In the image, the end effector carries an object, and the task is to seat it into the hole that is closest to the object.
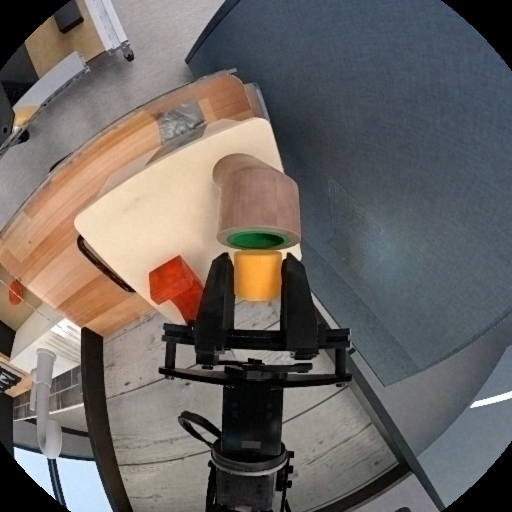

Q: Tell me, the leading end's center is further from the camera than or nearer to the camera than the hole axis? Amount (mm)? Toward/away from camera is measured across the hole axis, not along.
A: 4.8 mm further
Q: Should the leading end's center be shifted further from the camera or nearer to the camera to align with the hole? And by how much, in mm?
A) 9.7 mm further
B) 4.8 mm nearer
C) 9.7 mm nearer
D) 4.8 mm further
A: B
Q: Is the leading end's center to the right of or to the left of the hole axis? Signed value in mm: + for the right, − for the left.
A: -0.3
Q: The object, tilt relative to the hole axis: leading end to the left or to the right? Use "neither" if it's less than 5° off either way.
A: neither
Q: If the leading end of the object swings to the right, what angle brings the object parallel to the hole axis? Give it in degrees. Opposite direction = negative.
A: 1
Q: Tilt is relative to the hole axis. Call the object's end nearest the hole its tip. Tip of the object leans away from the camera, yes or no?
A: No
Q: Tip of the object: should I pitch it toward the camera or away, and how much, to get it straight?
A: Away, 21°
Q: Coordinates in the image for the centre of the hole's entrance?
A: (258,241)
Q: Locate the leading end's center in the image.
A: (257,251)
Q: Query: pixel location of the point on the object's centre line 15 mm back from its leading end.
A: (257,277)
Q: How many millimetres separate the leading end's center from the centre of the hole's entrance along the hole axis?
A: 4.8 mm
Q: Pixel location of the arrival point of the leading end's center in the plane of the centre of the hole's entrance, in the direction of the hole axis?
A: (258,243)
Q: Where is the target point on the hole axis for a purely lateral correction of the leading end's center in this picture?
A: (258,249)
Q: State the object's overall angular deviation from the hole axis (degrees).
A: 21
